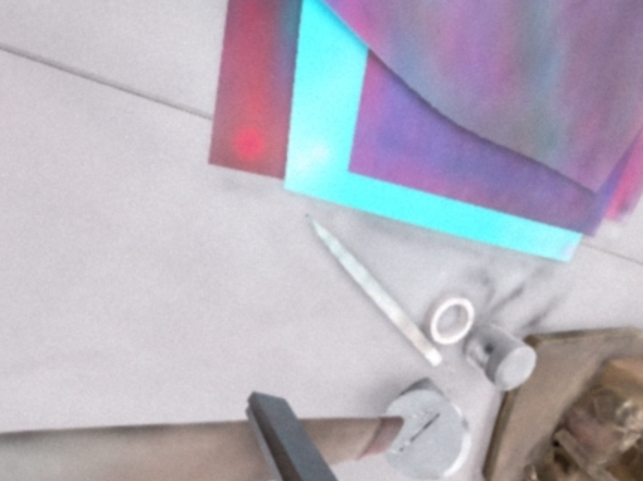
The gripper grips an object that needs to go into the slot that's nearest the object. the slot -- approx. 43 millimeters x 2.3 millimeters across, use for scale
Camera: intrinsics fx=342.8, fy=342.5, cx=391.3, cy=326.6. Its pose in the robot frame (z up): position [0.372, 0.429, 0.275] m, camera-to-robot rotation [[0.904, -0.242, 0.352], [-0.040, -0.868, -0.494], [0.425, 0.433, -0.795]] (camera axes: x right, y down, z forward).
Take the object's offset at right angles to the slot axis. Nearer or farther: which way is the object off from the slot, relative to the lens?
Nearer
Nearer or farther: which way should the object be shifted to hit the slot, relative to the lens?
Farther
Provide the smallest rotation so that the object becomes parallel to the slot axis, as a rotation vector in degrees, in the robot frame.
[-4, 1, -8]
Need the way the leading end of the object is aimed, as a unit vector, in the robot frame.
[0.63, -0.65, -0.43]
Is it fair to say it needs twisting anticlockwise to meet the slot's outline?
No
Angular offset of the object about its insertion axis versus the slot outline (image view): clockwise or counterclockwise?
counterclockwise
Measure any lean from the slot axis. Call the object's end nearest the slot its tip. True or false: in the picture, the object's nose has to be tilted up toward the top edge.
False
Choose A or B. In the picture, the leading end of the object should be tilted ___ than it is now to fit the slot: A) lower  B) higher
A
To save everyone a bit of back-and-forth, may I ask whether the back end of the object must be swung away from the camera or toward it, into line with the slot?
Toward
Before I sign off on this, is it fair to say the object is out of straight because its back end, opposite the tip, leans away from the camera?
Yes
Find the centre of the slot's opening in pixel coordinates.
(419, 432)
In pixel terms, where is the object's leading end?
(416, 430)
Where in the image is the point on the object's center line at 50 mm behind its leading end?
(388, 434)
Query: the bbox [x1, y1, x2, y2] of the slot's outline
[399, 413, 439, 451]
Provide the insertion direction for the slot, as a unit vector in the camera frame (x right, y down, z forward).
[0.35, 0.36, 0.87]
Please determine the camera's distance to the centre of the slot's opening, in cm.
28.5 cm
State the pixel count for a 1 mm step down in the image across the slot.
1.3
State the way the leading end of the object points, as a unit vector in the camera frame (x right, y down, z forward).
[0.42, 0.22, 0.88]
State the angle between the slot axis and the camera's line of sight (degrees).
16.6 degrees
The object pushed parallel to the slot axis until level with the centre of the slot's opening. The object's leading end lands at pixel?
(423, 433)
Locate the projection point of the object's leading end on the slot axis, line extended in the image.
(412, 430)
